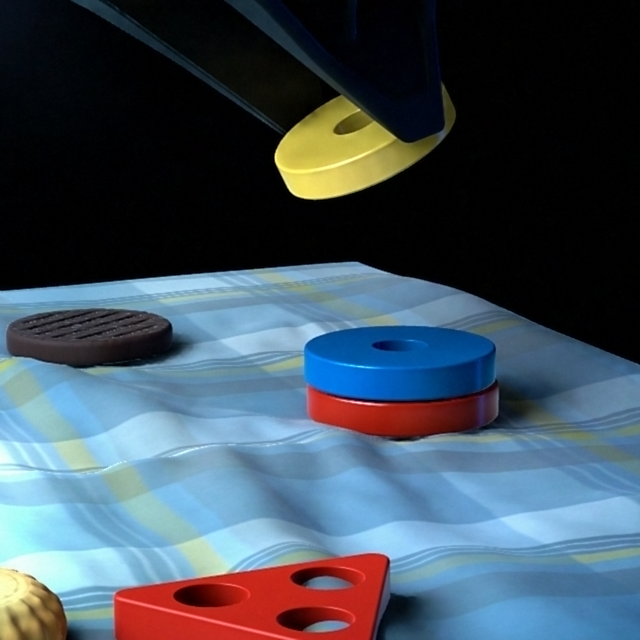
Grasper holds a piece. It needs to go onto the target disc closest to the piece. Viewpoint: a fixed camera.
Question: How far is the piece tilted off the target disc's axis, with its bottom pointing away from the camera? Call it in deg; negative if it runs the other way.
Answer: 15.1

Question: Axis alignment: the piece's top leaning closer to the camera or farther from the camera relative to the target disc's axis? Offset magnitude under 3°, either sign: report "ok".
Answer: Closer

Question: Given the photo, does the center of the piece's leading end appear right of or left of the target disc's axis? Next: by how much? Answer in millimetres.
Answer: Left, 6.6 mm

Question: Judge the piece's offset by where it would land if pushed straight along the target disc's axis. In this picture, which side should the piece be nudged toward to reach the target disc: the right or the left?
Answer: It should be nudged toward the right.

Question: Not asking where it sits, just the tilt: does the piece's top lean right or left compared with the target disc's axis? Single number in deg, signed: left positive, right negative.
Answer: 23.8

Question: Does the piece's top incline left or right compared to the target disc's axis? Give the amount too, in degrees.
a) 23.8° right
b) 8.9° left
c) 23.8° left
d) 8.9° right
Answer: c

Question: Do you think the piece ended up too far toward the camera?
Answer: No

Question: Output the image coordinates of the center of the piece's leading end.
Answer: (371, 149)

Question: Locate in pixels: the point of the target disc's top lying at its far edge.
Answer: (399, 324)

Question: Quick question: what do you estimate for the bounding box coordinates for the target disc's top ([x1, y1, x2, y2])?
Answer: [303, 324, 496, 366]

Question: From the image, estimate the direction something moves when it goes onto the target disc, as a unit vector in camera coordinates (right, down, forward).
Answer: [0.01, 0.98, 0.21]

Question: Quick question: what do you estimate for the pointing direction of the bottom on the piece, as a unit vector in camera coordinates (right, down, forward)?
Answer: [0.42, 0.81, 0.41]

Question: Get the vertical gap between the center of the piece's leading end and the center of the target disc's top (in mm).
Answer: 41.7 mm

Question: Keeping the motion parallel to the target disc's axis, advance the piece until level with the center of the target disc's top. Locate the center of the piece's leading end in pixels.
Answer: (372, 316)
